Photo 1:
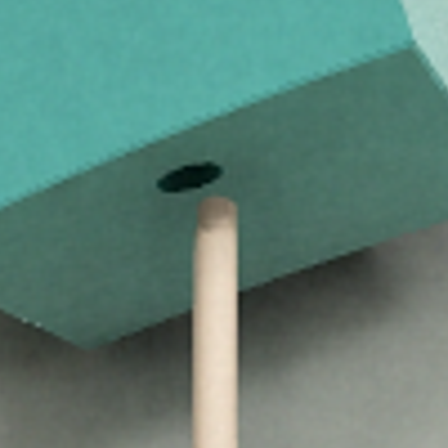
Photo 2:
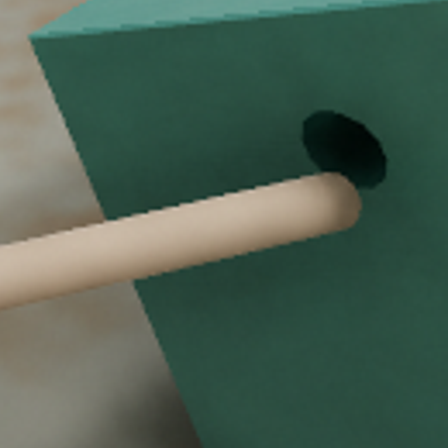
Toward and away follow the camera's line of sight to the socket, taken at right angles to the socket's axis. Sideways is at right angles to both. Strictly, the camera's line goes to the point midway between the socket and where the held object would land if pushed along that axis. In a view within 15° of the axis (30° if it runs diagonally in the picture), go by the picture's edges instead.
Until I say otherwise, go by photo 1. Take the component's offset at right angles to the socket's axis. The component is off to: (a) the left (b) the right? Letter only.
b
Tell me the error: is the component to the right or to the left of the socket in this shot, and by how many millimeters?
To the right, 2 millimeters
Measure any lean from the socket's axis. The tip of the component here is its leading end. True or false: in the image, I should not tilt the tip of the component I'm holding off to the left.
False
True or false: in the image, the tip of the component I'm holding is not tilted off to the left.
True
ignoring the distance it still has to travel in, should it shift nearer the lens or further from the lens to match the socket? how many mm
nearer the lens, 2 mm
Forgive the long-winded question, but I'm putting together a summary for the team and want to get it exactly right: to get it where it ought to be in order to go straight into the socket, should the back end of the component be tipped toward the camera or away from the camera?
Away
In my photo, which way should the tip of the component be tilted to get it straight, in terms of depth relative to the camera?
Toward the camera
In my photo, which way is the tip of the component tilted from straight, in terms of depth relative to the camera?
Away from the camera
